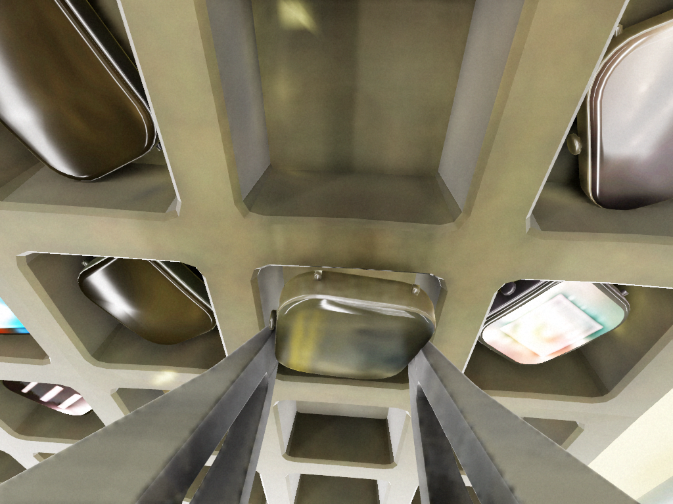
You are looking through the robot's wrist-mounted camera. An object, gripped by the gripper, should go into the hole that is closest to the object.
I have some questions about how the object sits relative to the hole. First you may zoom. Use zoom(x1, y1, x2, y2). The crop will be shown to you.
zoom(200, 0, 620, 420)
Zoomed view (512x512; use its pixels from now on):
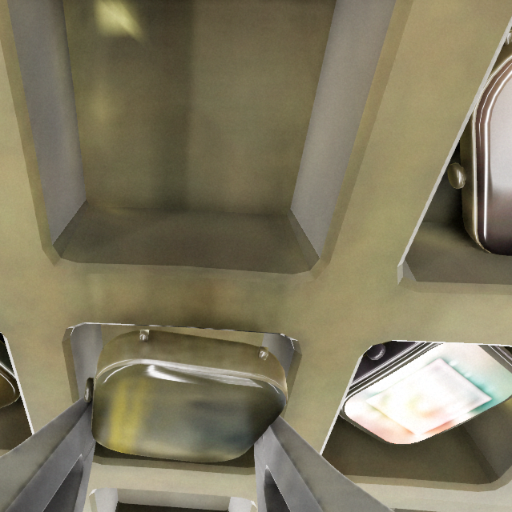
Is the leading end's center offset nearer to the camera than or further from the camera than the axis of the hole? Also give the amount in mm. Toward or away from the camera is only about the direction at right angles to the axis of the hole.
Nearer, 21.9 mm
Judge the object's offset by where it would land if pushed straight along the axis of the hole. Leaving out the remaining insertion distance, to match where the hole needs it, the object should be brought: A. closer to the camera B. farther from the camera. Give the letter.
B
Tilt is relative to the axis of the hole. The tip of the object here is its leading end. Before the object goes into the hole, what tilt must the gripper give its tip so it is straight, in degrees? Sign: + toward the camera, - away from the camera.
-13°
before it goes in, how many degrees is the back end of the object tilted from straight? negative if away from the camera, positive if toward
-13°
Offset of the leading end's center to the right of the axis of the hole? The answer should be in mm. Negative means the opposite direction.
+0.7
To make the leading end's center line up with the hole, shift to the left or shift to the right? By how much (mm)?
Left, 0.7 mm
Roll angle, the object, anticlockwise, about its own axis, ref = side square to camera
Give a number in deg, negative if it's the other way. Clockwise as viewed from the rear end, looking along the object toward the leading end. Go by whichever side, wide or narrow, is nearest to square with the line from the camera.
-10
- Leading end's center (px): (181, 380)
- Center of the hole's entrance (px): (177, 409)
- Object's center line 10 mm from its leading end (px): (179, 418)
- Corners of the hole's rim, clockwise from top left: (59, 320), (307, 335), (264, 476), (83, 463)
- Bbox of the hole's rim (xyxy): [59, 320, 307, 476]
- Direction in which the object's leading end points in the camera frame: [0.06, -0.79, 0.61]
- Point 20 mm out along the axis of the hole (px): (174, 472)
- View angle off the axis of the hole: 52°
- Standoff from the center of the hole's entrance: 7.9 mm
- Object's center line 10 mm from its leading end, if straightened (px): (179, 412)
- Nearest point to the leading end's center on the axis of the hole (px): (176, 432)
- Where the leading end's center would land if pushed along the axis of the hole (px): (182, 357)
